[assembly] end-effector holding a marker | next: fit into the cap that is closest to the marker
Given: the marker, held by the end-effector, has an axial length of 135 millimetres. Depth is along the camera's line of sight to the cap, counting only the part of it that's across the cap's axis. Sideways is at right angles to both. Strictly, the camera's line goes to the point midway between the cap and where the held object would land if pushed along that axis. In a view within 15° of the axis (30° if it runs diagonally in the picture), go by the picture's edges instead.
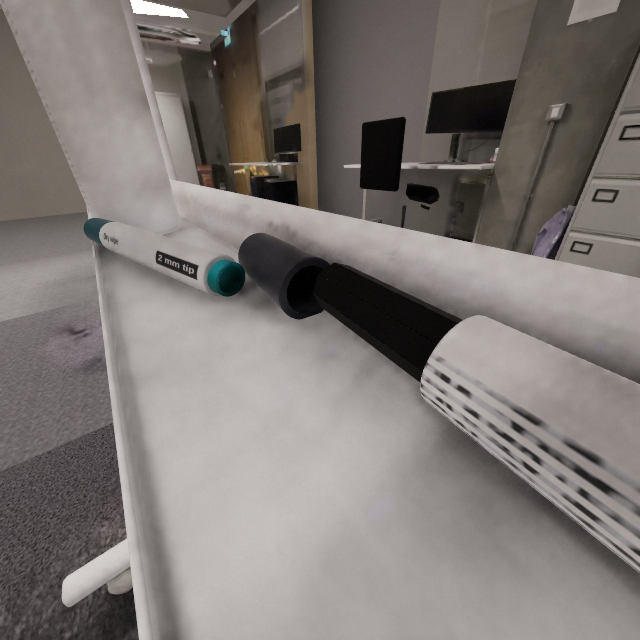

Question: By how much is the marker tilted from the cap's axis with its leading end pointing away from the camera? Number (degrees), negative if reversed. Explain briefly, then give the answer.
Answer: If it were straight, the marker would be seen about 41° from end-on
It's seen about 40° from end-on
Its tail end leans 41 - 40 = 1° towards the camera, so its leading end points away from the camera
Answer: 1
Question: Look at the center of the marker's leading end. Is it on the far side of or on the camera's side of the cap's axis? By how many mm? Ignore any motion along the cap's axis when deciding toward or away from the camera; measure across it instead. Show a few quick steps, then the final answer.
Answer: Leading end at [334, 286], cap at [308, 289]
Gap along the axis ≈ 8.4 mm
Pushed straight in, it lands at [318, 276]
Its miss has a component of 1.3 px away from the camera
Scale that way ≈ 2.64 px/mm
Offset = 1.3 / 2.64 = 0.5 mm
Answer: 0.5 mm to the far side
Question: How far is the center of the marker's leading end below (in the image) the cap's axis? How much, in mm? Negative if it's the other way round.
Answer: -4.9
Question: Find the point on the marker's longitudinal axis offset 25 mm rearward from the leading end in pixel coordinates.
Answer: [399, 326]
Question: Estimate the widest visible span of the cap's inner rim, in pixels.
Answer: 50
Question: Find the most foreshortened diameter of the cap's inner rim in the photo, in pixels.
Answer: 40
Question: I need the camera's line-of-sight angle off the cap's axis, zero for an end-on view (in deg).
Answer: 37
